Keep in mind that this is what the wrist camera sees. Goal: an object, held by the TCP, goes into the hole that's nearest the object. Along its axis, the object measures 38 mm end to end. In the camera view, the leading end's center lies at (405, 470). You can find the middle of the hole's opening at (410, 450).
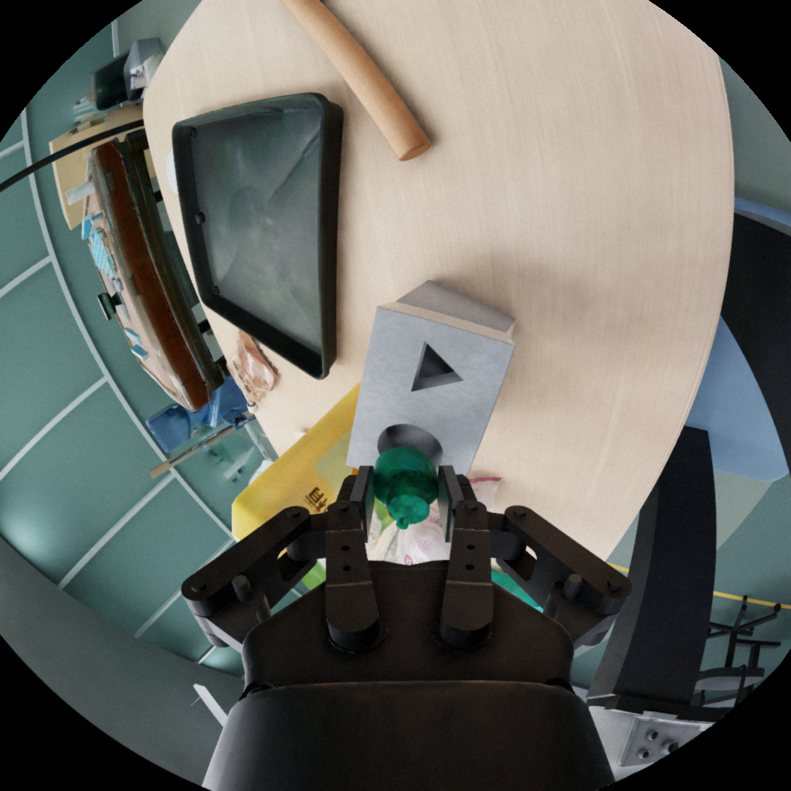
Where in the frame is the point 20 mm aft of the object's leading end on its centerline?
(407, 490)
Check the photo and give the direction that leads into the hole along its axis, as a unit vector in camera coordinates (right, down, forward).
[0.22, -0.33, 0.92]
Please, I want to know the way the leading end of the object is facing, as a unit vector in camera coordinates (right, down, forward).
[-0.01, -0.31, 0.95]
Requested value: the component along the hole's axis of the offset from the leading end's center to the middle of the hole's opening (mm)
13.9
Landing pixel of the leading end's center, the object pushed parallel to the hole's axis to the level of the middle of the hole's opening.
(410, 458)
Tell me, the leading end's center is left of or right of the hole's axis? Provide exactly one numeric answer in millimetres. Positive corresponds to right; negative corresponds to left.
1.6
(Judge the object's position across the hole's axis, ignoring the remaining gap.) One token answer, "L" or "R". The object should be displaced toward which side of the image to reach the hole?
L
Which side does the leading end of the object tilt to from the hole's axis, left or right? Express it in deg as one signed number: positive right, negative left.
-12
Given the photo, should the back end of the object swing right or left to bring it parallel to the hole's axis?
Left
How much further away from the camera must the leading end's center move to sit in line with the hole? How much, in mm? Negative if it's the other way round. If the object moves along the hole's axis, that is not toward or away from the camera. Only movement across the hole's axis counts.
-4.9
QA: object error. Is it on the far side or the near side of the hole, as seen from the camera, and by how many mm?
Far side, 4.9 mm
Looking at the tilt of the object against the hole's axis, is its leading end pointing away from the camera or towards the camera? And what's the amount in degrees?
6 degrees away
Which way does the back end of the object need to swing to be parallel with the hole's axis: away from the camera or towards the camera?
Away
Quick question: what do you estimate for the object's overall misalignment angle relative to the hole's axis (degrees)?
13
